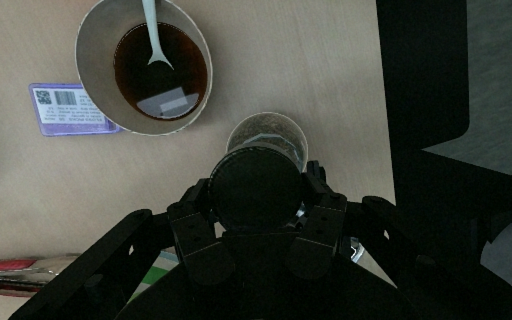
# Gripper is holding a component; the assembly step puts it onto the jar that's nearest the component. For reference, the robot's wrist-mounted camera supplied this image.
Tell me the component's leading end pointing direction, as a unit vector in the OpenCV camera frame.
[-0.03, -0.28, 0.96]

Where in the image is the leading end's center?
(256, 184)

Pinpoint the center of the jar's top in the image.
(267, 171)

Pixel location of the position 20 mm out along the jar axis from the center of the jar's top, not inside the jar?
(270, 179)

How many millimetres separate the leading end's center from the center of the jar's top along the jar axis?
Unclear at this size: roughly 8 to 27 mm. A closer look would help.

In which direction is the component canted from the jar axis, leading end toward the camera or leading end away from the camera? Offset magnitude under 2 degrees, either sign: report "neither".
neither

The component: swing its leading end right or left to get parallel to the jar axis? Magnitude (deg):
0 degrees

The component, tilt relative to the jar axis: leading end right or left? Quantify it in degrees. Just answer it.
0 degrees

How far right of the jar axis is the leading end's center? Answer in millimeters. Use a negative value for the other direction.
-11

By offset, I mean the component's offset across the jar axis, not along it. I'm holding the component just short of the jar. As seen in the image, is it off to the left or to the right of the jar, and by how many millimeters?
To the left, 11 mm

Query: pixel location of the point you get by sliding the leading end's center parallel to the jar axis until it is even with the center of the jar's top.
(256, 175)

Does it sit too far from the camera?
Yes.

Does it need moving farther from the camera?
No.

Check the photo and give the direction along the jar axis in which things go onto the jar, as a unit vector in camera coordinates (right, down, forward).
[-0.03, -0.28, 0.96]
